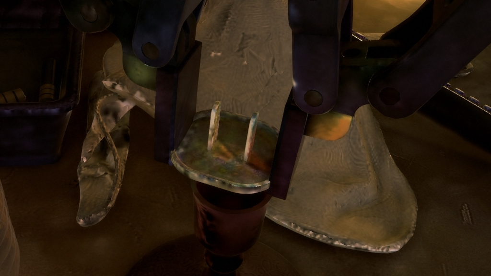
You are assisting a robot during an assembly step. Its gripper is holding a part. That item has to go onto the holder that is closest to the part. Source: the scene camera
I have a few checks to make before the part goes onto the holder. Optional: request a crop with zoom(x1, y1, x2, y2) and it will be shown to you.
zoom(140, 50, 340, 250)
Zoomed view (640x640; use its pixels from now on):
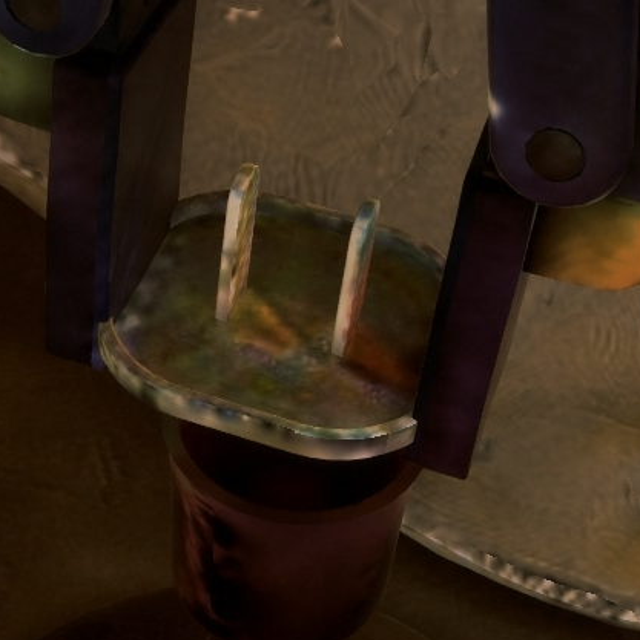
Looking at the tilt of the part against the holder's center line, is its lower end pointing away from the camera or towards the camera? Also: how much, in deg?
away, 0.6 degrees
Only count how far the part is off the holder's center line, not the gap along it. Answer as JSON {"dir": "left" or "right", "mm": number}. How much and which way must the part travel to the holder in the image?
{"dir": "right", "mm": 2.3}
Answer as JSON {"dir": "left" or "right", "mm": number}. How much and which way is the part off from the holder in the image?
{"dir": "left", "mm": 2.3}
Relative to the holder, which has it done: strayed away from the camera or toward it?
away
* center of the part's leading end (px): (286, 328)
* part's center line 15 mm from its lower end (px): (301, 220)
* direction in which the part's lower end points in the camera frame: [-0.12, 0.74, 0.66]
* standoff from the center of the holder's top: 12.4 mm
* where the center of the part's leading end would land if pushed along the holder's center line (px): (276, 411)
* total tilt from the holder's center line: 1.2 degrees
